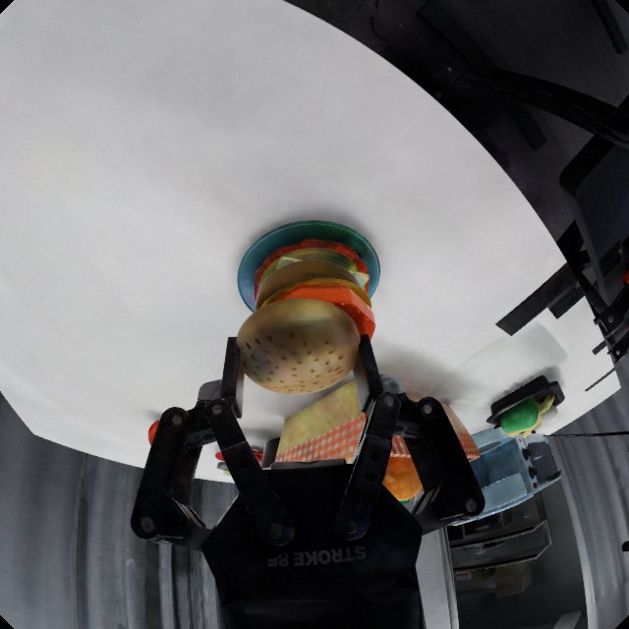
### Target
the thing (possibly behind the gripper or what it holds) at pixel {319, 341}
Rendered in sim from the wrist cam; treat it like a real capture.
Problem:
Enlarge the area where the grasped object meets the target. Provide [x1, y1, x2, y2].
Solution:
[170, 170, 460, 460]
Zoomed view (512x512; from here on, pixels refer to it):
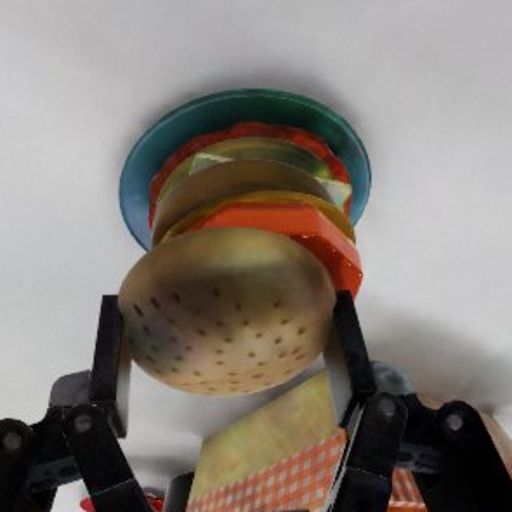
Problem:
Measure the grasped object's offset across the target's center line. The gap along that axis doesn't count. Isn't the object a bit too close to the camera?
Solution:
Yes
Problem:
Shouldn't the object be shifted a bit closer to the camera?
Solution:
No
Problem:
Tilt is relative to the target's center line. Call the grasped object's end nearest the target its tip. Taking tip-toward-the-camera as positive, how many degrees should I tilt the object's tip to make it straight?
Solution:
4.1 degrees
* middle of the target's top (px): [264, 302]
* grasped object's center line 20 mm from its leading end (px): [228, 358]
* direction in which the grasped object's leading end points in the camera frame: [-0.09, -0.69, 0.72]
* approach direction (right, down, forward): [-0.09, -0.74, 0.67]
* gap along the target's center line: 3.0 mm
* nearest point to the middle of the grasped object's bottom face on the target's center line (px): [265, 309]
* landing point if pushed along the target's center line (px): [224, 299]
